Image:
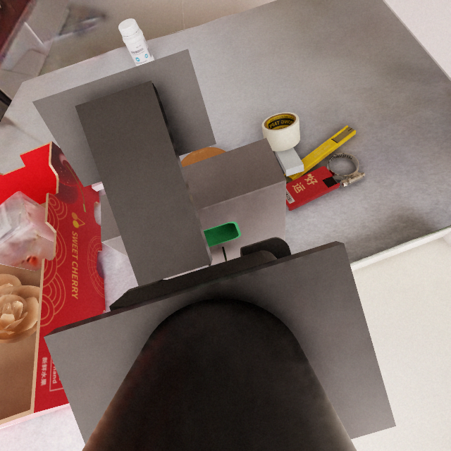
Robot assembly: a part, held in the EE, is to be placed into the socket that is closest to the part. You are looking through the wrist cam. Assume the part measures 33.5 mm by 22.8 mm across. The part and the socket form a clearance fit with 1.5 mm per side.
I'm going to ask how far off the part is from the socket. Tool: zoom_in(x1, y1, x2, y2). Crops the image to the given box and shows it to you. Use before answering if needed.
zoom_in(170, 200, 270, 300)
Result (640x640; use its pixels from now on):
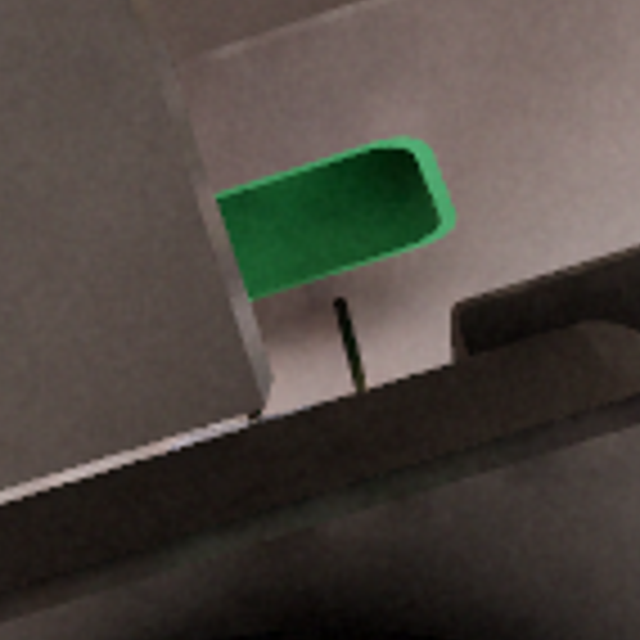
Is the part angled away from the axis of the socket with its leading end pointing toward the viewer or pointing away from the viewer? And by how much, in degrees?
Away, 0.2 degrees
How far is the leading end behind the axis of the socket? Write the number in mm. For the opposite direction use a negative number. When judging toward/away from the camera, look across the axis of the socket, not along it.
21.5
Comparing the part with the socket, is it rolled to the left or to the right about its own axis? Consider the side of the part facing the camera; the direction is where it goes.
Right
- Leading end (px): (289, 319)
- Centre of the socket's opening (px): (271, 239)
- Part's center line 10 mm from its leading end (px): (306, 395)
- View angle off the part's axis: 66.9 degrees
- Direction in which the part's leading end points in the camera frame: [-0.23, -0.85, 0.47]
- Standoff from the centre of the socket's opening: 0.7 mm
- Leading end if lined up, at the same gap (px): (272, 245)
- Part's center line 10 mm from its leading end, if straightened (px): (307, 395)
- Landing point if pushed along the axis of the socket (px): (287, 314)
